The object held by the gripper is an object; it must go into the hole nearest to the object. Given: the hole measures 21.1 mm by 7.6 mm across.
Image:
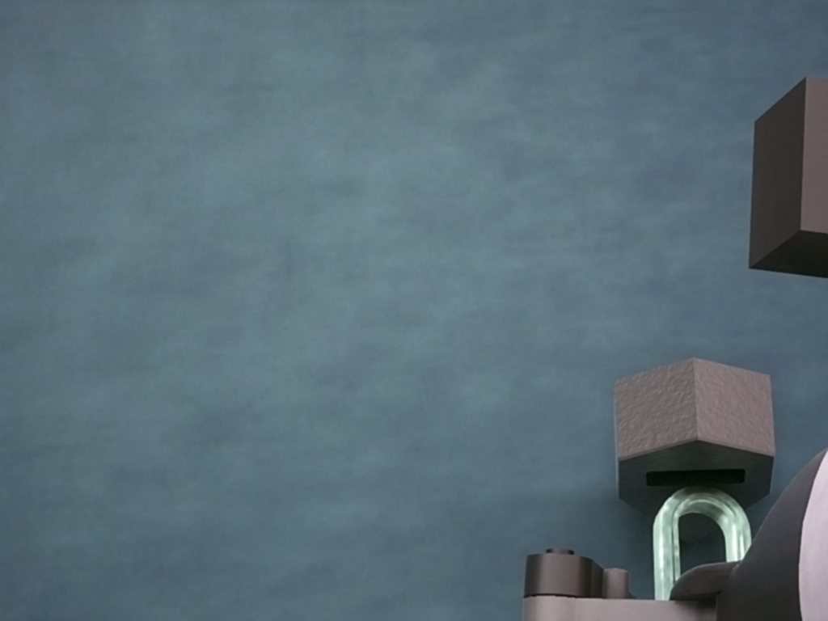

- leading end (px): [699, 490]
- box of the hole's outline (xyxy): [645, 468, 745, 486]
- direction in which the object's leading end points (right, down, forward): [0.00, -0.86, 0.50]

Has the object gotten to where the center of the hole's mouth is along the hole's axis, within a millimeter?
yes
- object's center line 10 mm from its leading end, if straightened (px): [702, 533]
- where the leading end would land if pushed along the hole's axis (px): [699, 489]
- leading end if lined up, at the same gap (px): [695, 478]

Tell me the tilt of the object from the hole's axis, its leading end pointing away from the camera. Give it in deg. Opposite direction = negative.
2

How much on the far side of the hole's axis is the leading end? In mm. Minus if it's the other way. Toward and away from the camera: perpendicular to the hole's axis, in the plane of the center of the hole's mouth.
6.3

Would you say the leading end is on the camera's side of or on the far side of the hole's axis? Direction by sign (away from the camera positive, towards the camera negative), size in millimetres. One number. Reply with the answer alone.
6.3

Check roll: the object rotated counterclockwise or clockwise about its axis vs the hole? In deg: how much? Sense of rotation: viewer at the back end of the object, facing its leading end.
clockwise, 16°

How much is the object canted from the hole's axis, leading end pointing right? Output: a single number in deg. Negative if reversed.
0

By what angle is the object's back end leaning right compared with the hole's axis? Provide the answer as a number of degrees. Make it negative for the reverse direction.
0
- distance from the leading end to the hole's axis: 6.3 mm
